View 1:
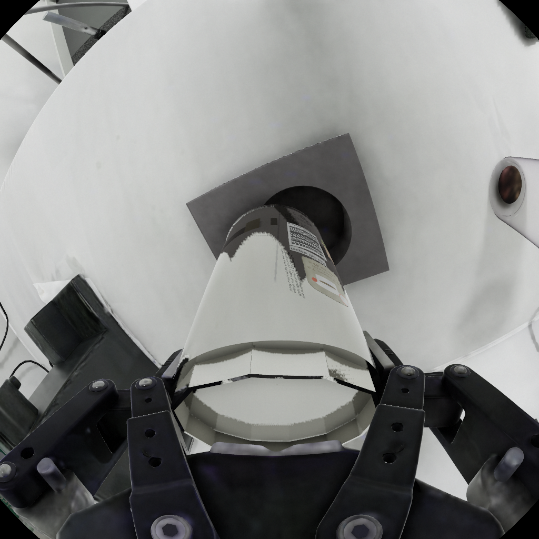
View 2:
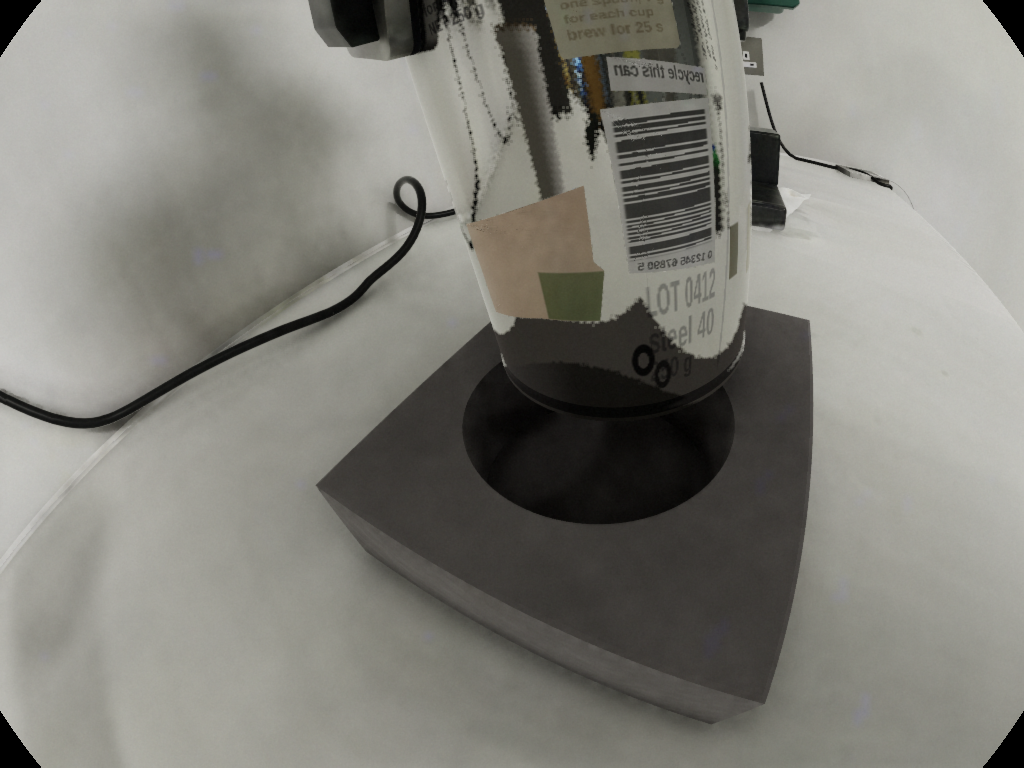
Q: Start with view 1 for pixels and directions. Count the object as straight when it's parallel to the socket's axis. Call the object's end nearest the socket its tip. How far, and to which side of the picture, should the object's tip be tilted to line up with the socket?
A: 5.8° to the right
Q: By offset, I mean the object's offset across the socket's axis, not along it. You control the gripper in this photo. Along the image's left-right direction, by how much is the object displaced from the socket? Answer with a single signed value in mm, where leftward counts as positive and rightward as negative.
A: +20.6 mm
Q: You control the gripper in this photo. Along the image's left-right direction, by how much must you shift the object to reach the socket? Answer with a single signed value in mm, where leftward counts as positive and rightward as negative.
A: -20.6 mm
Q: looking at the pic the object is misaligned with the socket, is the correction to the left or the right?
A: to the right
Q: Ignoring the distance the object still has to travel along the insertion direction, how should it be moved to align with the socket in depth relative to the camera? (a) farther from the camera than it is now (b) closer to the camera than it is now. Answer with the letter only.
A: b
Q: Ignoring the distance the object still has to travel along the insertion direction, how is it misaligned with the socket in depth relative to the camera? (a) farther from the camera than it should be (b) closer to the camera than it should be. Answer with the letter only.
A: a
